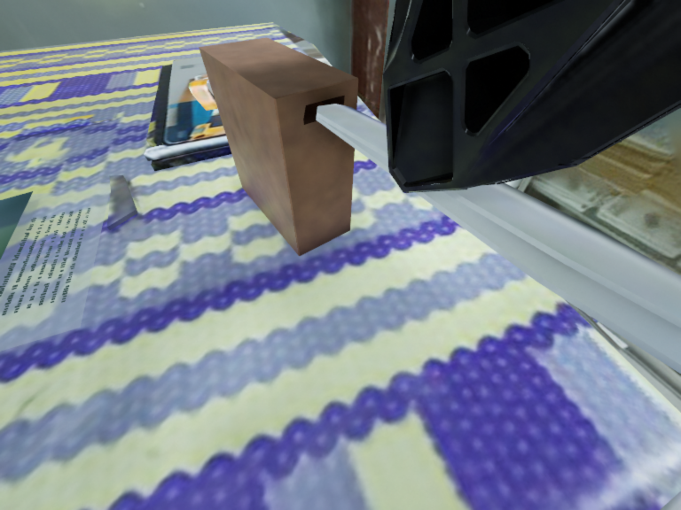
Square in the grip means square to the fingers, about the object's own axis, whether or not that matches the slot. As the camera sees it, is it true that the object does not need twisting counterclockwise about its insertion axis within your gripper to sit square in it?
No

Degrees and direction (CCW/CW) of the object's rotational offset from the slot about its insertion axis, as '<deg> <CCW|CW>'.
5.3 CW
